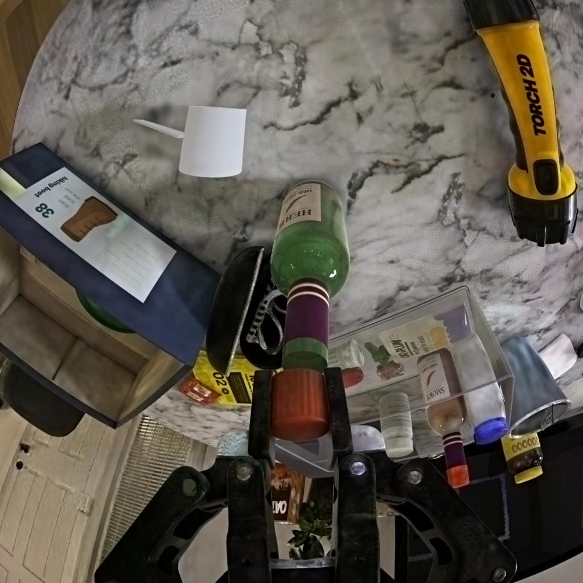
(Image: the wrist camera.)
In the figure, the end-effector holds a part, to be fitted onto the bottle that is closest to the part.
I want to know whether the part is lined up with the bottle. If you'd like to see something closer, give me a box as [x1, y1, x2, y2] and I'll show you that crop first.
[220, 290, 380, 450]
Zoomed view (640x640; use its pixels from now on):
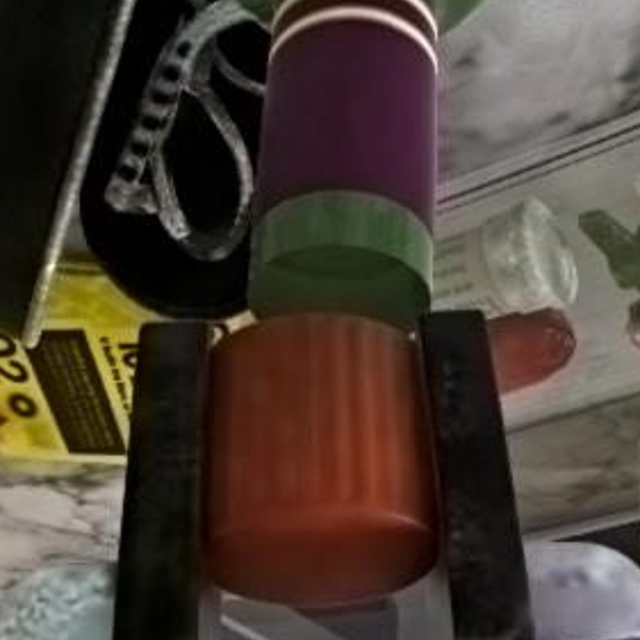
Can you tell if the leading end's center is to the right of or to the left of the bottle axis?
Left
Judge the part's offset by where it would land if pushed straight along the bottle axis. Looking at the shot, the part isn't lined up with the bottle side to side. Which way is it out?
Left
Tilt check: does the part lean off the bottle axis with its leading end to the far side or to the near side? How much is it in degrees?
Far side, 1 degree
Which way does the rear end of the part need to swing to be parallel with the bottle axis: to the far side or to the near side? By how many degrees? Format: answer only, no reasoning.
Far side, 1 degree
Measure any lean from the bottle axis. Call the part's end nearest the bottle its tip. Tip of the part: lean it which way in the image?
Right
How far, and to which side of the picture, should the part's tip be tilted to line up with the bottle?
5° to the right
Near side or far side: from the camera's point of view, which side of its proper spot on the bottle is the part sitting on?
Near side
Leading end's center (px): [313, 376]
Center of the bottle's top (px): [338, 302]
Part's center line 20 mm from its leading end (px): [318, 549]
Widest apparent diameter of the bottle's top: 186 px
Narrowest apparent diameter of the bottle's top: 106 px
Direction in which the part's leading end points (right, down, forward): [-0.01, -0.65, 0.76]
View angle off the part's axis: 58 degrees
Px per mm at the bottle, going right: 9.1
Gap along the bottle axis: 10.8 mm
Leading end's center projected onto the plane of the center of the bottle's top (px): [319, 293]
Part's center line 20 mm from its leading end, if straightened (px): [299, 550]
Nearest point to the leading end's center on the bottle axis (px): [333, 384]
